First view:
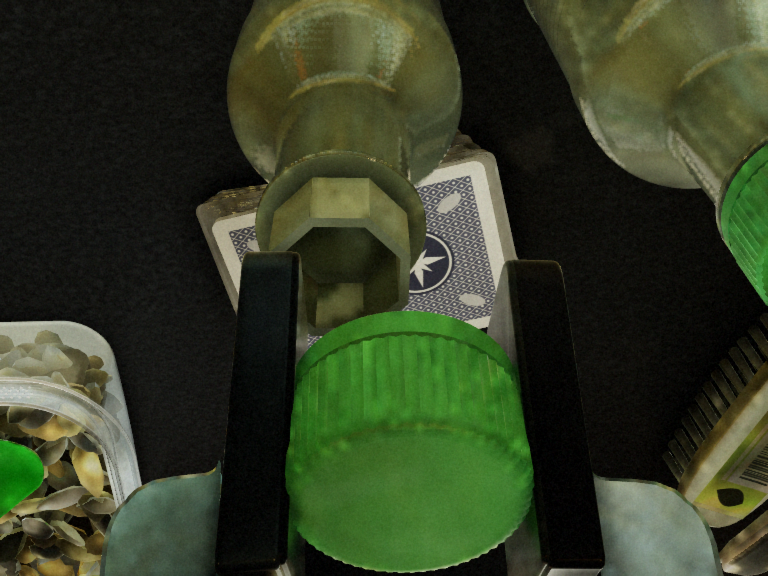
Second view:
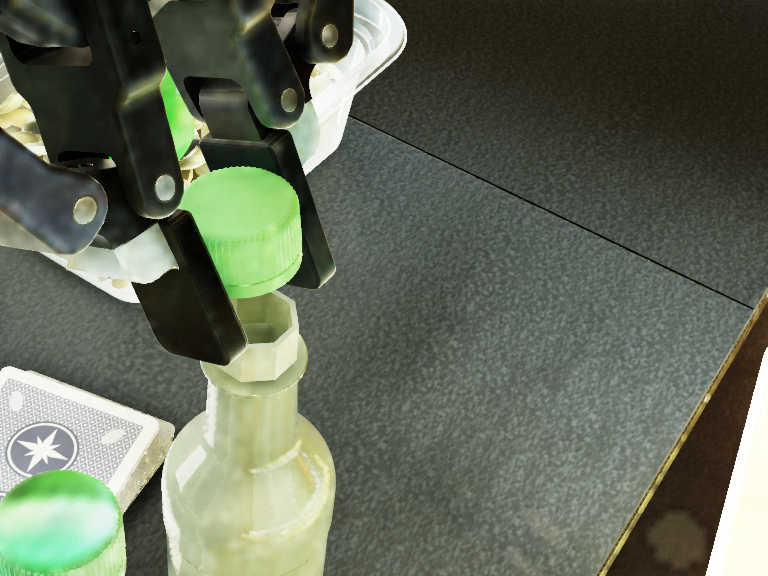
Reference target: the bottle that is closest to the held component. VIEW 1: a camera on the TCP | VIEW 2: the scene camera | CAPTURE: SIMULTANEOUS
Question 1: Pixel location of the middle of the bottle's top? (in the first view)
(338, 279)
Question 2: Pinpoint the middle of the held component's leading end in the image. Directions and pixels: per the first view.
(403, 394)
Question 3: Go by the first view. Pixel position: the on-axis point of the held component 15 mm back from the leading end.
(409, 501)
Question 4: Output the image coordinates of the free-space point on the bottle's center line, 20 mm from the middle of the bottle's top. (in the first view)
(335, 368)
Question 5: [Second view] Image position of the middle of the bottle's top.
(255, 316)
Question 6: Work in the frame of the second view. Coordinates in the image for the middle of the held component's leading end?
(242, 257)
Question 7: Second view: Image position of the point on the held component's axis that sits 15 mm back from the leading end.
(236, 204)
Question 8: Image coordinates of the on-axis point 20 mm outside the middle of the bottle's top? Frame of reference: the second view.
(257, 256)
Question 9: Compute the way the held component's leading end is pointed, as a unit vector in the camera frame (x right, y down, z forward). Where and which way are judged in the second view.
[0.00, 0.73, 0.68]
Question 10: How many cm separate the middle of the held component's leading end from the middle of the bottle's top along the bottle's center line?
2.71 cm
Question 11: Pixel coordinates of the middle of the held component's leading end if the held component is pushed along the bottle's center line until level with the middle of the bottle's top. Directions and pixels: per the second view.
(240, 339)
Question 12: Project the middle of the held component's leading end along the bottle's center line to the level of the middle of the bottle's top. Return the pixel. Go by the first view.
(395, 268)
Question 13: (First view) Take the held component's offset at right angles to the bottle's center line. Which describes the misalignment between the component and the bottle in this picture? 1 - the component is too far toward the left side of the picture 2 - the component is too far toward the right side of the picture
2
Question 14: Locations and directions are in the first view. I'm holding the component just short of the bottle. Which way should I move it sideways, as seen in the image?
Left.
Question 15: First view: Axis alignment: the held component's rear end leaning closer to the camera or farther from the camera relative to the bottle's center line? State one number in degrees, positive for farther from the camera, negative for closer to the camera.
7
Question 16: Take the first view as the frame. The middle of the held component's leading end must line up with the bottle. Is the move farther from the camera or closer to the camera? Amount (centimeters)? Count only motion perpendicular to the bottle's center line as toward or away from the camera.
farther, 0.17 cm
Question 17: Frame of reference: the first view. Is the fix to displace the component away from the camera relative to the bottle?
Yes
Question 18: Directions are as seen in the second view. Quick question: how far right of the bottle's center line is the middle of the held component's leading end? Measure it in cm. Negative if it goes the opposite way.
-0.34
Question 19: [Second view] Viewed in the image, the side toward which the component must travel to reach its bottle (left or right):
Right
